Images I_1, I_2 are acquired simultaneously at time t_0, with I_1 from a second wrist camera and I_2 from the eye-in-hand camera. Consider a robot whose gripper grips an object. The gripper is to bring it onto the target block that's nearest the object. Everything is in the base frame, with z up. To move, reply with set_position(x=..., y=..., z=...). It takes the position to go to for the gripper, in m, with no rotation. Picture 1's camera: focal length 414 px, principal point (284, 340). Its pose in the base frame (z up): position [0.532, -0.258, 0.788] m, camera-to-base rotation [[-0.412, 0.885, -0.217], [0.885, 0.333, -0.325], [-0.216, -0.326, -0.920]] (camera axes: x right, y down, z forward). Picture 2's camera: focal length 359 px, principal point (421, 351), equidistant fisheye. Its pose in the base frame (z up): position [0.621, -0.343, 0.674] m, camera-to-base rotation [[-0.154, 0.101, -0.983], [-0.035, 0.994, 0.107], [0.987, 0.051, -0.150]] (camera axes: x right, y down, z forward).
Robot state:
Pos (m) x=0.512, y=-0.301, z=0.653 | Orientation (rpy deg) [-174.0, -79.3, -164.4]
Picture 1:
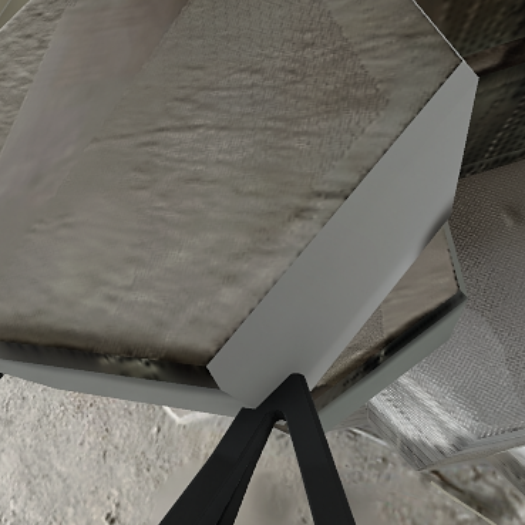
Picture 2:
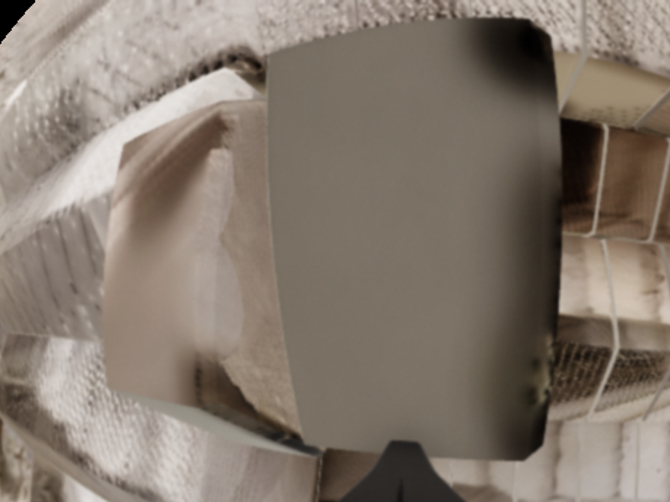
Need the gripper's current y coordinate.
-0.301 m
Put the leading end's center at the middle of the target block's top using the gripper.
set_position(x=0.497, y=-0.285, z=0.620)
